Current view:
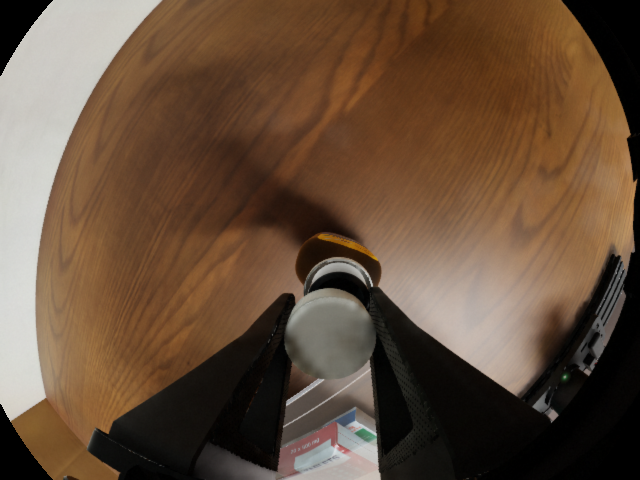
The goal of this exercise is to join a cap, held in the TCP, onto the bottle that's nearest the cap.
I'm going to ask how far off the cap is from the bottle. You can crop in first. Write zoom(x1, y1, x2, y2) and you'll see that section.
zoom(240, 230, 400, 390)
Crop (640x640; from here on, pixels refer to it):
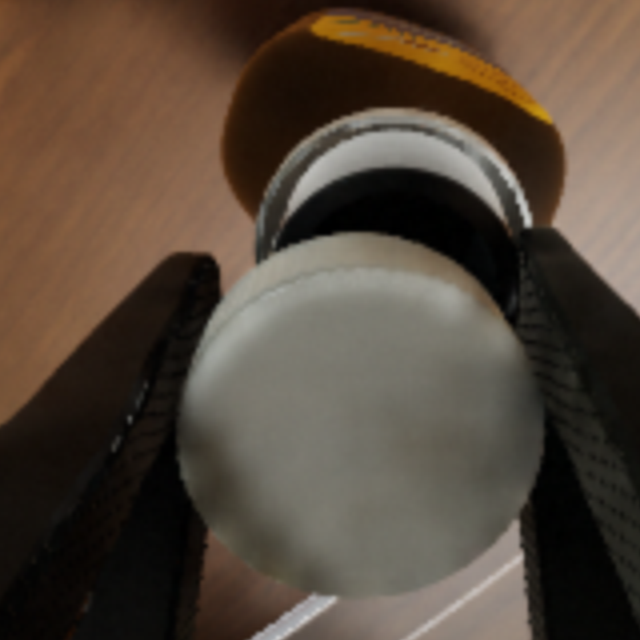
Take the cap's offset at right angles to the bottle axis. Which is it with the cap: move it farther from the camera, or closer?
Move it closer to the camera, 8.4 mm.
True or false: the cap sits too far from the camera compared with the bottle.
True
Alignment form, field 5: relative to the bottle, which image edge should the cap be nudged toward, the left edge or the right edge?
Right edge
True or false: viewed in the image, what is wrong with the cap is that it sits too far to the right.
False
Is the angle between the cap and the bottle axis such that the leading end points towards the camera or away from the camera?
Away
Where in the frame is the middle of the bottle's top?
(394,293)
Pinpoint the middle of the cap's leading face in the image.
(356,392)
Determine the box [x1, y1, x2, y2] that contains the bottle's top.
[264, 168, 523, 408]
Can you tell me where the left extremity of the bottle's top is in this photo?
(262,286)
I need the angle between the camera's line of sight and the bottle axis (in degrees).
20°
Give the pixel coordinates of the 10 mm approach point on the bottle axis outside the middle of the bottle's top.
(393,333)
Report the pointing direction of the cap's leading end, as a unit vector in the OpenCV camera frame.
[0.01, 0.04, 1.00]
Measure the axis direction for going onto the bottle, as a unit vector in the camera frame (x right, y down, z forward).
[0.07, -0.10, 0.99]
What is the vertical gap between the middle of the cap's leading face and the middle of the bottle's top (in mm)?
4.7 mm
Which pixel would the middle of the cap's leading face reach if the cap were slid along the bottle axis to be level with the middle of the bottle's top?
(358,371)
